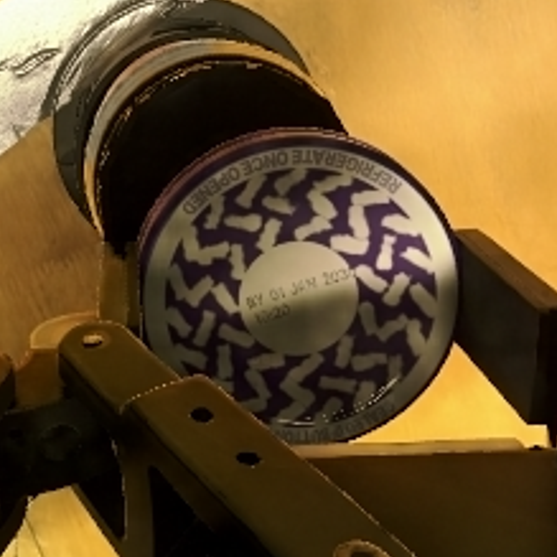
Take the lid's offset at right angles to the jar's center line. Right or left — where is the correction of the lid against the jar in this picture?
Left
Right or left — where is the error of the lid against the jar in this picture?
Right
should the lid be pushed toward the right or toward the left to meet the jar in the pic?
toward the left
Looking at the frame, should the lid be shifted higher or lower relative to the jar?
Higher
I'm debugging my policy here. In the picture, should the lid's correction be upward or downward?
Upward
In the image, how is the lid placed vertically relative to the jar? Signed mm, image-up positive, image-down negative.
-15.7 mm
